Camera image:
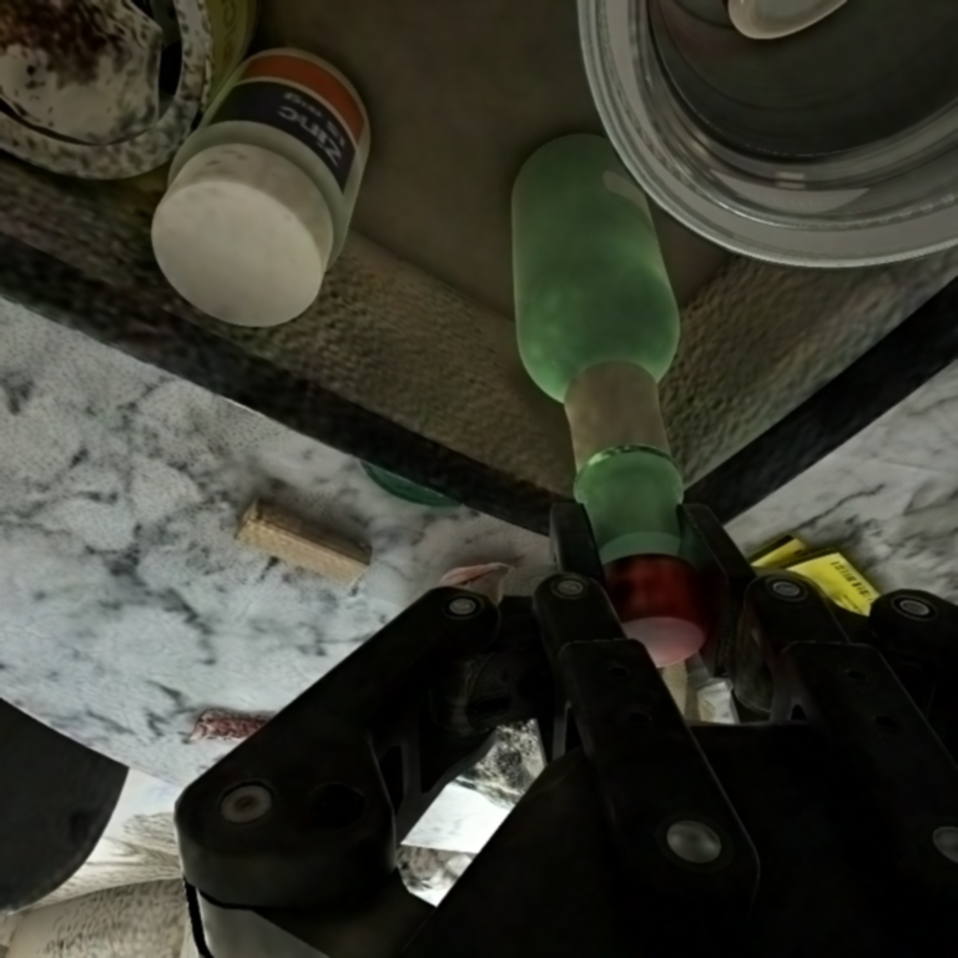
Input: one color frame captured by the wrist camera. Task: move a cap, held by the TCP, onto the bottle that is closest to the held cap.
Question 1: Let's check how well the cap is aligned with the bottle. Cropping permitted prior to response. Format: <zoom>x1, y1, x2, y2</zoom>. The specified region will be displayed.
<zoom>460, 370, 760, 670</zoom>
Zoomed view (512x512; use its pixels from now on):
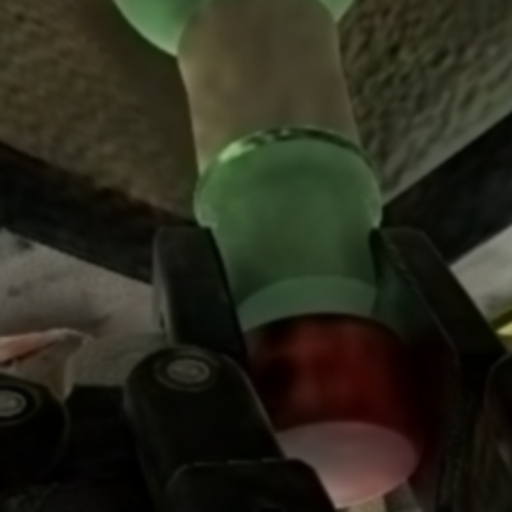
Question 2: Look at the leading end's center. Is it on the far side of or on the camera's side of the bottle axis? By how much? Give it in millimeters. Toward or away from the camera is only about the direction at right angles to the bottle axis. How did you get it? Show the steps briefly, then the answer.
Leading end at (305, 367), bottle at (309, 326)
Gap along the axis ≈ 12.4 mm
Pushed straight on, it lands at (291, 287)
Its miss has a component of 41.5 px towards the camera
Scale that way ≈ 4.74 px/mm
Offset = 41.5 / 4.74 = 8.8 mm
Answer: Camera's side, 8.8 mm
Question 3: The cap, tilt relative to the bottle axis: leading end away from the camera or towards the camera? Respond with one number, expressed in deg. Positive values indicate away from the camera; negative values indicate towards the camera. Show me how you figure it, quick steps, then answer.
Leading end at (305, 367)
10 mm back along its center line: (318, 441)
If it were straight, that would be at (317, 438)
The difference has a component of 2.6 px away from the camera
At about 4.69 px/mm, that's 2.6 / 4.69 = 0.6 mm
Its rear end leans asin(0.6 / 10) = 3° that way, so its leading end points towards the camera
Answer: -3
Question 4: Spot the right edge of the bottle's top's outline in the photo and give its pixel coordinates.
(394, 314)
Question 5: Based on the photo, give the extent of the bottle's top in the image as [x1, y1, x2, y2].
[227, 273, 393, 374]
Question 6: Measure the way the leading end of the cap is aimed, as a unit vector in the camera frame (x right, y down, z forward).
[-0.01, -0.76, 0.65]
